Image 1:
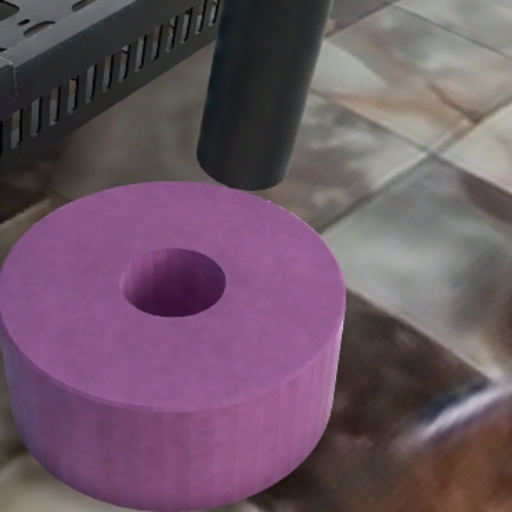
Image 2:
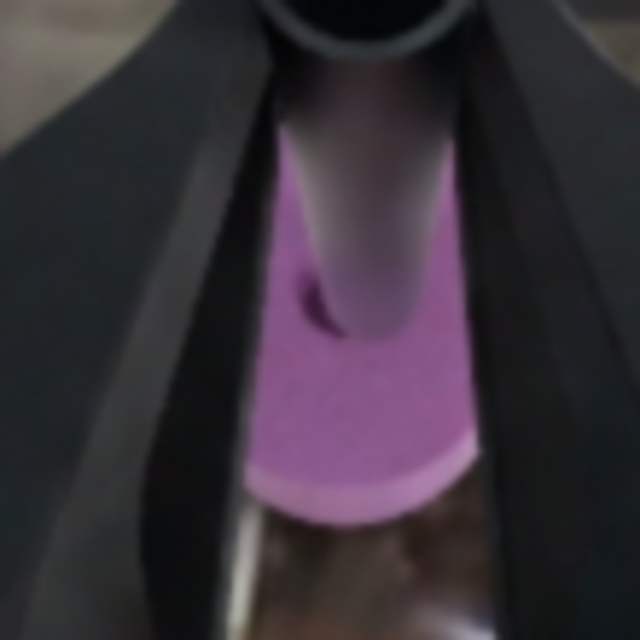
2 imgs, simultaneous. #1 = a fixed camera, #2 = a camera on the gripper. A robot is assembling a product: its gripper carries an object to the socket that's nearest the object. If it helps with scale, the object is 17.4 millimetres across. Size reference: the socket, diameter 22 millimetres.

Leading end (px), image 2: [372, 285]
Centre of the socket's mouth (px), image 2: [348, 278]
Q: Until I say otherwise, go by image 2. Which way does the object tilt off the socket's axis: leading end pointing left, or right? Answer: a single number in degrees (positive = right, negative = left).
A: 0
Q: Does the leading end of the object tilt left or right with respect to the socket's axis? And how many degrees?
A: 0°
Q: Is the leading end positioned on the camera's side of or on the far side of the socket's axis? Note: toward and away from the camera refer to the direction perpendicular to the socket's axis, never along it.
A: Camera's side
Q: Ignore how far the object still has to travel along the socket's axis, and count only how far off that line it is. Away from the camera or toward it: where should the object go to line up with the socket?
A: Away from it
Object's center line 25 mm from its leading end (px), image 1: [268, 46]
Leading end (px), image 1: [243, 158]
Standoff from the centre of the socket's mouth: 33.6 mm
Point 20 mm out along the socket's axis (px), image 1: [172, 204]
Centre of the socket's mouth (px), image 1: [173, 281]
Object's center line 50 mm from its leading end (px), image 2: [371, 221]
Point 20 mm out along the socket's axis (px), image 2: [346, 240]
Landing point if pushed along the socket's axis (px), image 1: [237, 293]
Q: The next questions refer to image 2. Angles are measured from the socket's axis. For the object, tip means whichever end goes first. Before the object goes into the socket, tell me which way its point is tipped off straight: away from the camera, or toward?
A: Away
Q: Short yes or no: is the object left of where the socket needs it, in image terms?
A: No
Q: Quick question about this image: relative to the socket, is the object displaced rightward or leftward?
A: It's displaced rightward.
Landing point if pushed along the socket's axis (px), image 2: [373, 346]
